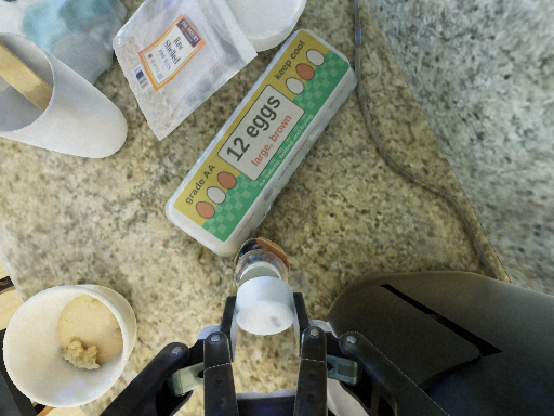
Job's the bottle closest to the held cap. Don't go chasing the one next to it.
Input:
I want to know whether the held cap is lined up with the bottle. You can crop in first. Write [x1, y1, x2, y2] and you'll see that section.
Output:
[220, 220, 330, 330]
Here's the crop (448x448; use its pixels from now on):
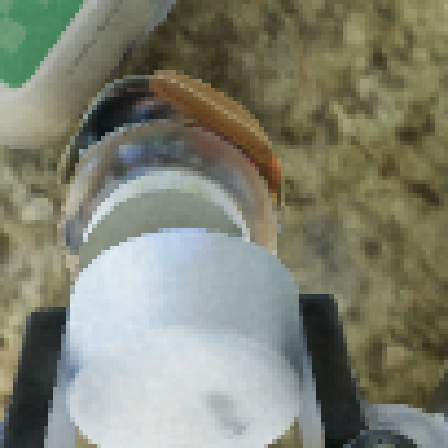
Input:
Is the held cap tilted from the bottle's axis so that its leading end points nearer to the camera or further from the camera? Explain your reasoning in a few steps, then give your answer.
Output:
If it were straight, the held cap would be seen about 19° from end-on
It's seen about 53° from end-on
Its back end leans 53 - 19 = 34° further from the camera, so its leading end points nearer to the camera
Answer: Nearer
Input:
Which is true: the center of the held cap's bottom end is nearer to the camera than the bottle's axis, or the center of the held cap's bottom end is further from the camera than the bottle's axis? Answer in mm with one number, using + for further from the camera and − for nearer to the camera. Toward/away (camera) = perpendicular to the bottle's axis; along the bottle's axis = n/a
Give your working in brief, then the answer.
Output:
Leading end at [185, 306], bottle at [165, 280]
Gap along the axis ≈ 14.6 mm
Pushed straight on, it lands at [186, 280]
Its miss has a component of 1.4 px nearer to the camera
Scale that way ≈ 5.17 px/mm
Offset = 1.4 / 5.17 = 0.3 mm
Answer: -0.3
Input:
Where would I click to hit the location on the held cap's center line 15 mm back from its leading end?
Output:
[185, 382]
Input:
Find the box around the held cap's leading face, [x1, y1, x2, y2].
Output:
[71, 228, 299, 374]
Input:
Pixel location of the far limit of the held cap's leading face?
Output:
[181, 374]
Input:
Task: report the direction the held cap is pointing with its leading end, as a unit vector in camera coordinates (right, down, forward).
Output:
[-0.04, -0.55, 0.83]
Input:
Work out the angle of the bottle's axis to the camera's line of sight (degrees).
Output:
18 degrees
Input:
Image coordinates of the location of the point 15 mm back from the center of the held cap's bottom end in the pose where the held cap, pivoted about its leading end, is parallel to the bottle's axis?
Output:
[185, 337]
